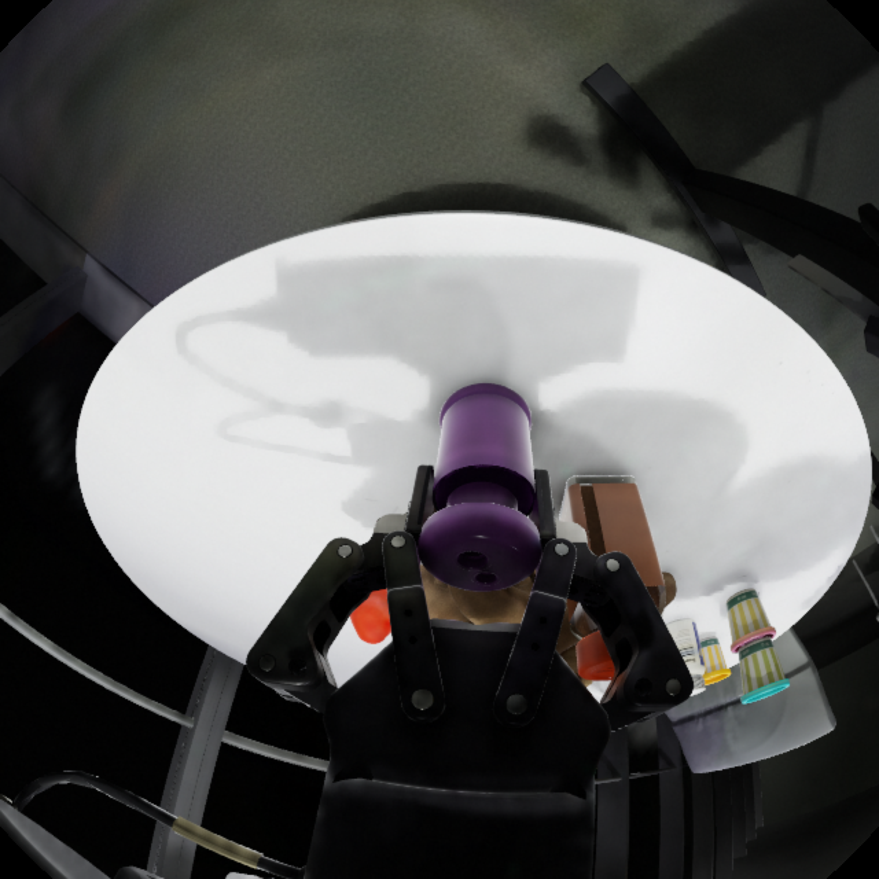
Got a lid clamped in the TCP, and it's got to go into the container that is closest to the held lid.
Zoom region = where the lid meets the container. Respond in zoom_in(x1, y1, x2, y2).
zoom_in(390, 460, 550, 620)
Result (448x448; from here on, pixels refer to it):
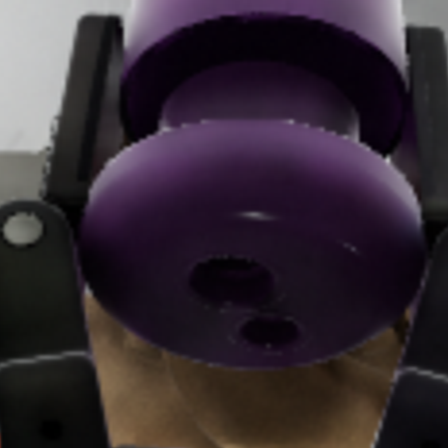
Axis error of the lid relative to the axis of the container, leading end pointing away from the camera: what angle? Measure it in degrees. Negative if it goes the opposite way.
2
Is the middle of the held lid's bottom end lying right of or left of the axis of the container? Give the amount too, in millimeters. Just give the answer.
Left, 0.6 mm
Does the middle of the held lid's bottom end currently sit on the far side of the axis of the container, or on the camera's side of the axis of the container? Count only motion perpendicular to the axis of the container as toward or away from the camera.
Far side
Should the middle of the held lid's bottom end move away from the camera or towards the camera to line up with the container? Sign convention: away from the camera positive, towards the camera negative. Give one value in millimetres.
-1.9
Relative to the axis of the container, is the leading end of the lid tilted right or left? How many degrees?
Right, 1°
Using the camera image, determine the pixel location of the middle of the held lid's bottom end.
[259, 130]
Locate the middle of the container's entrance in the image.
[263, 116]
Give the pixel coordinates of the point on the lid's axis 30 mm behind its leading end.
[248, 304]
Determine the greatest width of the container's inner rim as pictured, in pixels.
271 px
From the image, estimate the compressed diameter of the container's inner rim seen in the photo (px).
175 px
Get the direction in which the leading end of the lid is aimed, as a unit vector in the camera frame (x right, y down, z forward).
[0.12, -0.63, 0.77]
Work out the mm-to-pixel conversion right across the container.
6.9
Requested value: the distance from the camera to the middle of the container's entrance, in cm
16.5 cm
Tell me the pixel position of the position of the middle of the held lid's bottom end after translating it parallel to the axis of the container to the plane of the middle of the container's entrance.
[259, 124]
